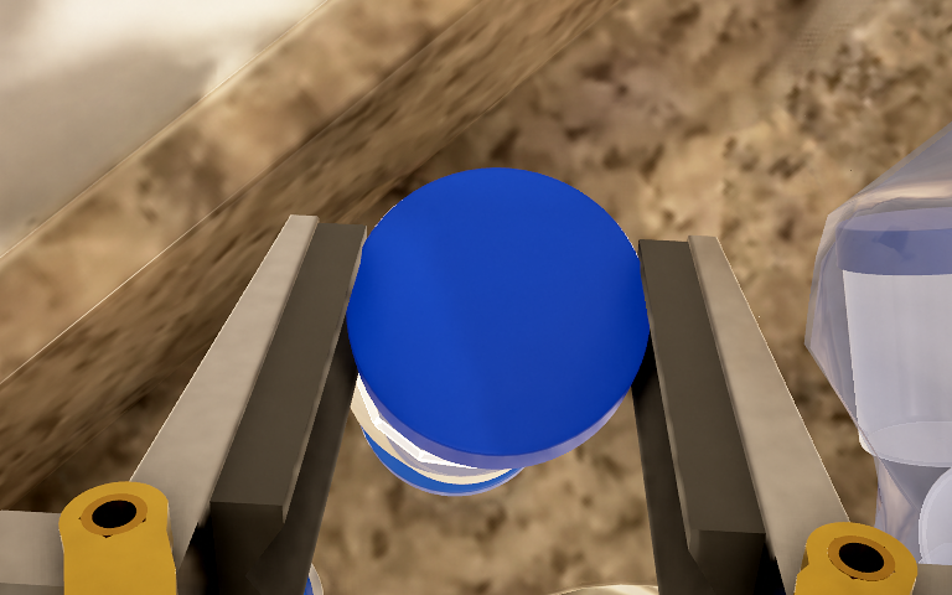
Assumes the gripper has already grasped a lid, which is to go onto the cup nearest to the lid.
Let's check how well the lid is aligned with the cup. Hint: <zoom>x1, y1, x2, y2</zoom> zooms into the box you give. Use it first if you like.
<zoom>250, 125, 720, 595</zoom>
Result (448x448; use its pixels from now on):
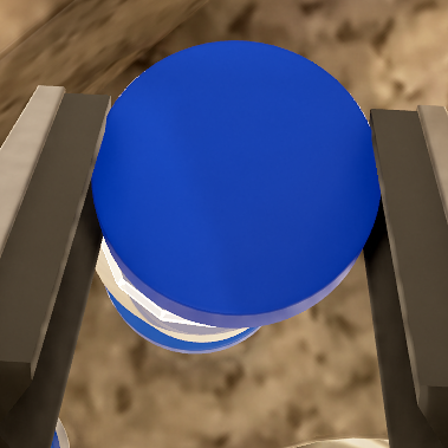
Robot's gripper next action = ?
Tilt the lid's top 6° toward the bottom of the picture, pivoting on its bottom. Shift the lid 5.4 mm to the left. Then push it straight on.
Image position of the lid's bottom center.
(234, 190)
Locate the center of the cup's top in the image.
(202, 218)
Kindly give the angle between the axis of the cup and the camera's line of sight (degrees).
10°
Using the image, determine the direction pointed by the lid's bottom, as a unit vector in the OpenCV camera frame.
[-0.01, 0.32, 0.95]
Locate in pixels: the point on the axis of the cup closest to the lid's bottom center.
(201, 190)
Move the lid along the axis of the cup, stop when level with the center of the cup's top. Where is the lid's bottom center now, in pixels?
(230, 219)
